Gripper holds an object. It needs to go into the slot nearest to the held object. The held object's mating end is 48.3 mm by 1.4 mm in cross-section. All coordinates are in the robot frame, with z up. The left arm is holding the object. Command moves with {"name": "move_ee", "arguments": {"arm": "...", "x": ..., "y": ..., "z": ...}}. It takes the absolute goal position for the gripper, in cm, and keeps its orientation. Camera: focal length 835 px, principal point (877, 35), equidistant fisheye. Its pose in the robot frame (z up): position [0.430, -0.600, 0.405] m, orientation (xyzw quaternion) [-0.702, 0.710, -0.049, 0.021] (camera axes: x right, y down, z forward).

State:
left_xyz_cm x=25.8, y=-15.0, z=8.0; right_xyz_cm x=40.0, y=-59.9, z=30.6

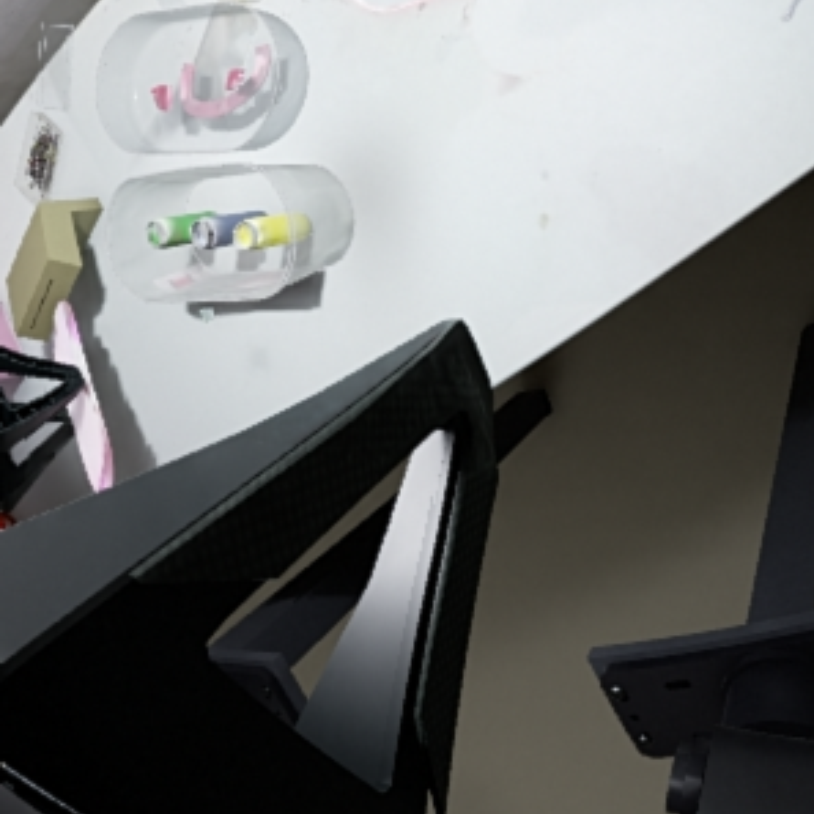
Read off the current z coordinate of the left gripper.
8.0
